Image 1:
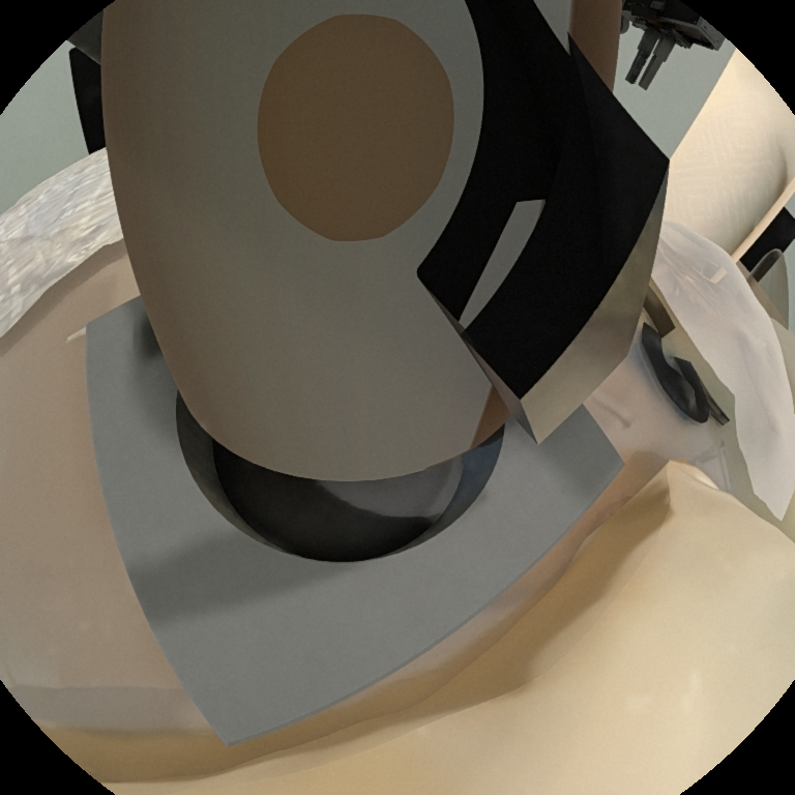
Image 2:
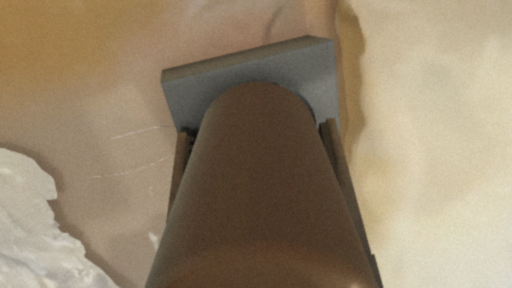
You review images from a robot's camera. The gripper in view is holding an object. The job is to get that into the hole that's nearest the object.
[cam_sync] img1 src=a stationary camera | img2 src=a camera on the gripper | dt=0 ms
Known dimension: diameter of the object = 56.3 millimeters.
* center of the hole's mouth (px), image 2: (265, 138)
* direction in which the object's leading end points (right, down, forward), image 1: [-0.07, 0.67, 0.74]
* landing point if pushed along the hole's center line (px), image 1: (351, 348)
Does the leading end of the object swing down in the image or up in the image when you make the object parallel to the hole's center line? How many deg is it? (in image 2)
0°
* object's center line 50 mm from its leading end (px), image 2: (258, 194)
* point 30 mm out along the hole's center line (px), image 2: (284, 163)
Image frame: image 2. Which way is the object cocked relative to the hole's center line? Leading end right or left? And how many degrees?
right, 15°
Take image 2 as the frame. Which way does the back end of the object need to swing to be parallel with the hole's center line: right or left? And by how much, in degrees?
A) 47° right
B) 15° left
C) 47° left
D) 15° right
D
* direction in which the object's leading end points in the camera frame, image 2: [0.00, -0.40, 0.92]
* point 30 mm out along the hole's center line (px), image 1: (357, 218)
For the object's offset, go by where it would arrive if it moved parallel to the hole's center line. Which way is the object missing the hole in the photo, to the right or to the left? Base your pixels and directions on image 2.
It's missing it to the left.
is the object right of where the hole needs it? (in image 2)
no
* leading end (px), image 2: (258, 138)
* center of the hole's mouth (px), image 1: (342, 378)
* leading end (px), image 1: (353, 323)
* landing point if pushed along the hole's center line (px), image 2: (254, 133)
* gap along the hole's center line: 6.7 mm
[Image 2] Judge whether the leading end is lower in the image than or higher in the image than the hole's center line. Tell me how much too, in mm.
higher, 3.2 mm
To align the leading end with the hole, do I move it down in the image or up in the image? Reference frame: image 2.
down
